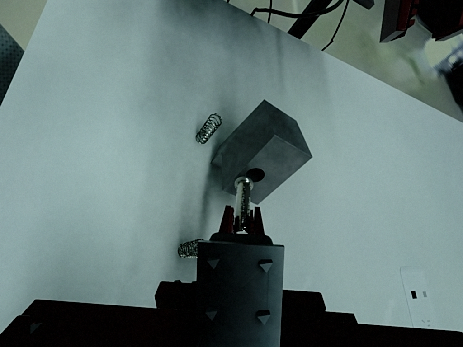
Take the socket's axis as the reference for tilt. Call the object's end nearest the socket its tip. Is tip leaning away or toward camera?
away
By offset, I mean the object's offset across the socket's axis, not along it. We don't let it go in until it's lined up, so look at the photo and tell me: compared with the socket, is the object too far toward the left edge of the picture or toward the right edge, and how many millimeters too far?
Toward the left edge, 11 mm
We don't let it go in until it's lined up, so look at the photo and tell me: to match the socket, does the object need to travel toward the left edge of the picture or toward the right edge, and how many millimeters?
Toward the right edge, 11 mm
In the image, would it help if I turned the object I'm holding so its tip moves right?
No
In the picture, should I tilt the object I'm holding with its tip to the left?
Yes
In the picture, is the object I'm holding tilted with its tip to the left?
No
